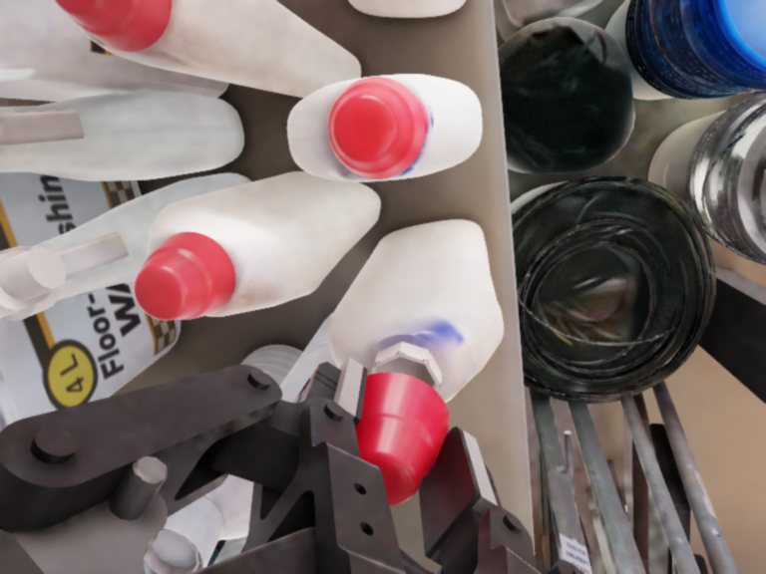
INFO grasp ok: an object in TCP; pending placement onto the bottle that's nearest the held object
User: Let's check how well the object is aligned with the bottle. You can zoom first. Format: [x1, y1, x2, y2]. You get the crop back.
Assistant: [250, 220, 520, 490]
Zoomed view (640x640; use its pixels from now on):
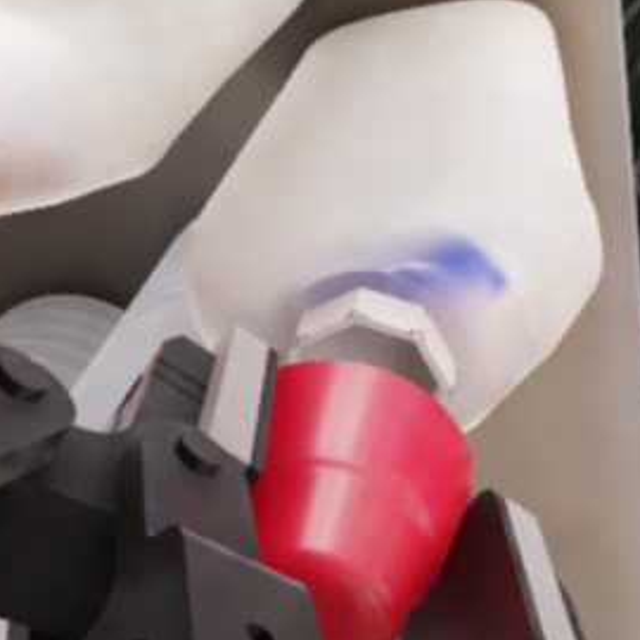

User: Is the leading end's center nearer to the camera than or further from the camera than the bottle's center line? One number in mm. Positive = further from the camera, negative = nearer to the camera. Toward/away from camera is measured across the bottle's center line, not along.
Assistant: -7.5

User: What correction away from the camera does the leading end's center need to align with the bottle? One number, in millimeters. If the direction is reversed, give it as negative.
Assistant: 7.5

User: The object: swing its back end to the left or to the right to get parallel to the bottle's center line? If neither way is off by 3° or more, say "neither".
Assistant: neither

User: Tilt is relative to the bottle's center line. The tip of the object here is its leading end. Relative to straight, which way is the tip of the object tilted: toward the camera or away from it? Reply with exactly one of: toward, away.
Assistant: toward

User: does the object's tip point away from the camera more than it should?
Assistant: no

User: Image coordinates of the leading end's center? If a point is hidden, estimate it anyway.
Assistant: (343, 461)

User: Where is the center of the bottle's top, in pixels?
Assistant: (363, 397)

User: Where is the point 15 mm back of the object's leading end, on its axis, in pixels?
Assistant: (325, 542)

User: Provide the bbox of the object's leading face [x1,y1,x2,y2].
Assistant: [216, 355, 472, 558]

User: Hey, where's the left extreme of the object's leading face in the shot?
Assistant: (216, 433)

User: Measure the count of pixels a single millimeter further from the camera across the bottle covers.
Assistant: 5.6

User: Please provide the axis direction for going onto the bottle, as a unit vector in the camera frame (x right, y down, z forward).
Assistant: [0.13, -0.28, 0.95]

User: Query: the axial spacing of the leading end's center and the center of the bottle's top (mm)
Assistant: 33.3

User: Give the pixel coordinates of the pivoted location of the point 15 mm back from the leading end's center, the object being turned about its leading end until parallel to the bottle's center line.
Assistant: (329, 523)

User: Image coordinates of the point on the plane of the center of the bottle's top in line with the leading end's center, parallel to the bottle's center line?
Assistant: (365, 355)

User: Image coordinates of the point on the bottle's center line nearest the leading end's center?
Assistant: (340, 511)
